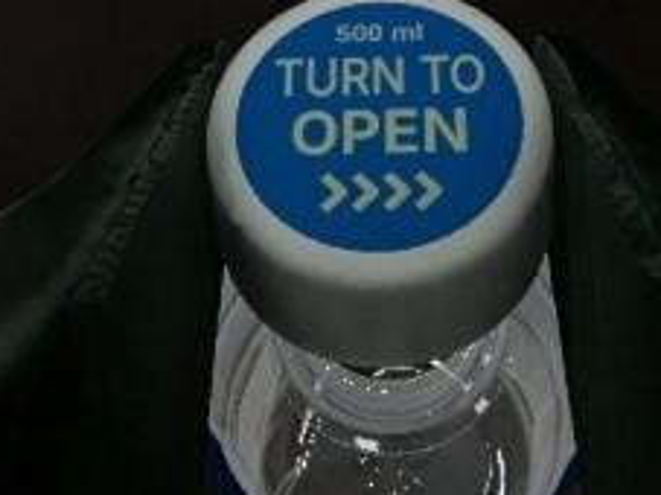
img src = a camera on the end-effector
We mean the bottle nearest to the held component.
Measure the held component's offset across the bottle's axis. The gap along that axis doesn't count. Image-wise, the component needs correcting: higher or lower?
Higher
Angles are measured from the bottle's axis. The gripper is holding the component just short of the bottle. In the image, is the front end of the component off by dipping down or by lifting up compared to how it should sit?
down
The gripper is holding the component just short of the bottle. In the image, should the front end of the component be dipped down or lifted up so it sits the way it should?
up
